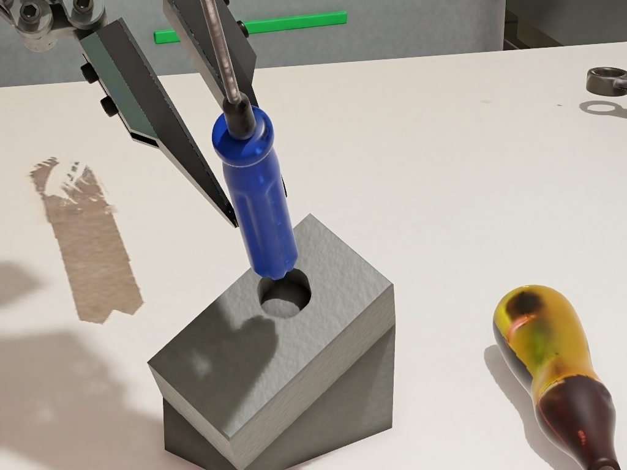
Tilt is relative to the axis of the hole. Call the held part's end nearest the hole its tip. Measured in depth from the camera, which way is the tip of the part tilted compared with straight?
Toward the camera
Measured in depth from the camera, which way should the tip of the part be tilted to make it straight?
Away from the camera
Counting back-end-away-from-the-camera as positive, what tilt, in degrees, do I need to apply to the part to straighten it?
-3.1 degrees
